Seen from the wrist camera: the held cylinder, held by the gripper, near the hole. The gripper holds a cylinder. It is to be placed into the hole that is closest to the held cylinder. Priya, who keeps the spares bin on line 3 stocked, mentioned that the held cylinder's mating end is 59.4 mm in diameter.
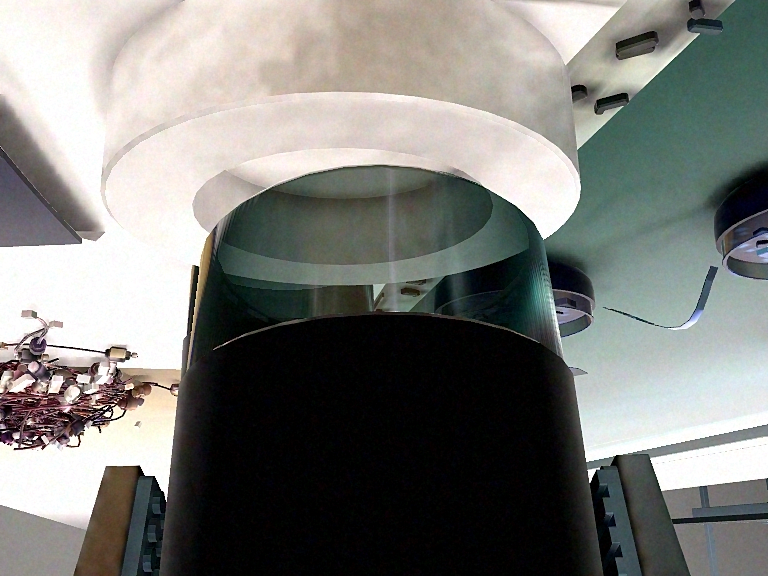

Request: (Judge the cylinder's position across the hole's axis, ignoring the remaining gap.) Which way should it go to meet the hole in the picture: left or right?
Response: Left
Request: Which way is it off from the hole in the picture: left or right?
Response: Right
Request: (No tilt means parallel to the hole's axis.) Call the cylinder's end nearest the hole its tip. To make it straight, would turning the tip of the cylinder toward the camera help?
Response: Yes
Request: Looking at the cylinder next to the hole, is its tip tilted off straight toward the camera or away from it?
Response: Its tip is tilted off away from the camera.
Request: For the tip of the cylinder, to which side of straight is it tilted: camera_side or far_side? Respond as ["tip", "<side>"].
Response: ["tip", "far_side"]
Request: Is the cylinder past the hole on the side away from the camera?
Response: No
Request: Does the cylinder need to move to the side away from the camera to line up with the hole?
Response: Yes
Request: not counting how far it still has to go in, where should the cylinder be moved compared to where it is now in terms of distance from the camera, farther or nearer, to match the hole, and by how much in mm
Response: farther, 24.4 mm
